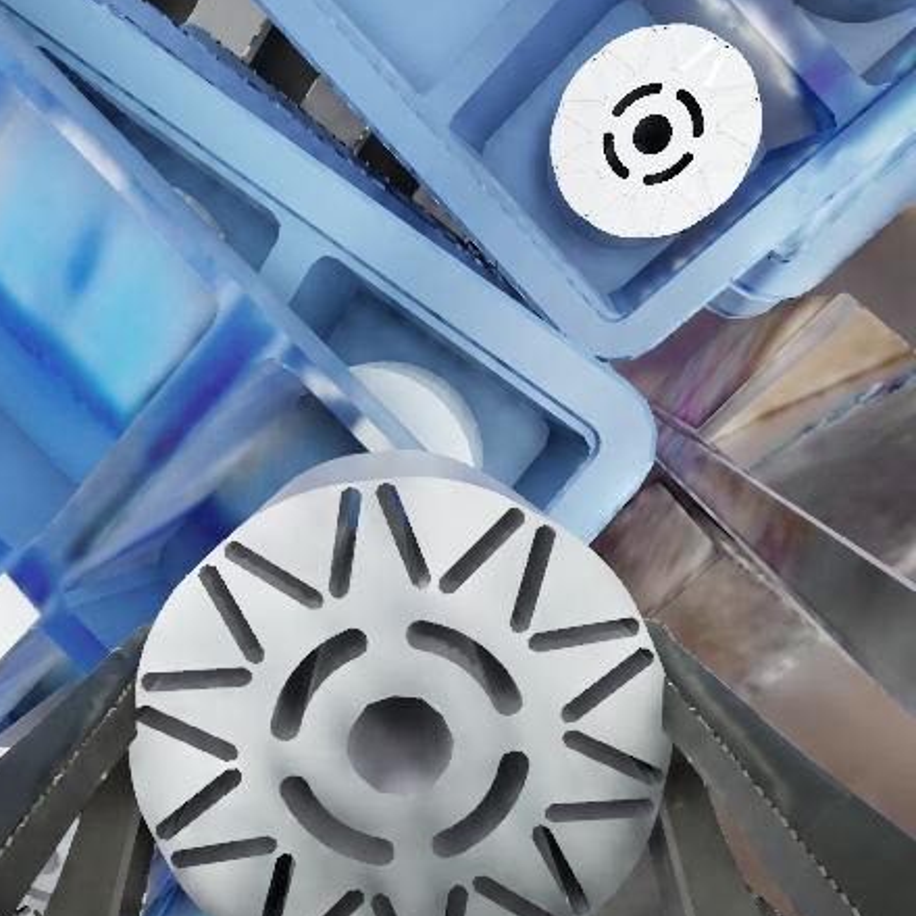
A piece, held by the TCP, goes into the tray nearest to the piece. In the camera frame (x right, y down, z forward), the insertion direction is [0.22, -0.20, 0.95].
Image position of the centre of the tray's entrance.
(291, 626)
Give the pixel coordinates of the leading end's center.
(395, 632)
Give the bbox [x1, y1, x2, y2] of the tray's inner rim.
[53, 345, 580, 861]
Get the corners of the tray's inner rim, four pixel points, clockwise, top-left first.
(268, 345), (580, 667), (310, 861), (53, 593)
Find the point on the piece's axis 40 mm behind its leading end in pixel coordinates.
(400, 743)
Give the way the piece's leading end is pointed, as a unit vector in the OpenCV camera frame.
[0.00, -0.11, 0.99]
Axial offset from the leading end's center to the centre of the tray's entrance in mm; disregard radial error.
29 mm
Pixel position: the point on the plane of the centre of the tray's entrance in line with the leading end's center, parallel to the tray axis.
(419, 576)
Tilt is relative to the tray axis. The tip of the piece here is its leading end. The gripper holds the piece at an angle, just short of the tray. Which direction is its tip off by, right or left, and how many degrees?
Left, 13 degrees
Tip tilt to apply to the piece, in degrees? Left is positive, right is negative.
-13°
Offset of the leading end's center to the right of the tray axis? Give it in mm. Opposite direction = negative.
34
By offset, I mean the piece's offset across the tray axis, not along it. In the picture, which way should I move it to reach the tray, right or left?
left
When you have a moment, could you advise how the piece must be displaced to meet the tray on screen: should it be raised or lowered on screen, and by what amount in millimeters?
Lowered, 17 mm
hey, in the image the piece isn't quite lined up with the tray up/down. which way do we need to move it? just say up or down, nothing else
down
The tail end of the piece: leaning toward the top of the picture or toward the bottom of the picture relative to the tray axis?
up
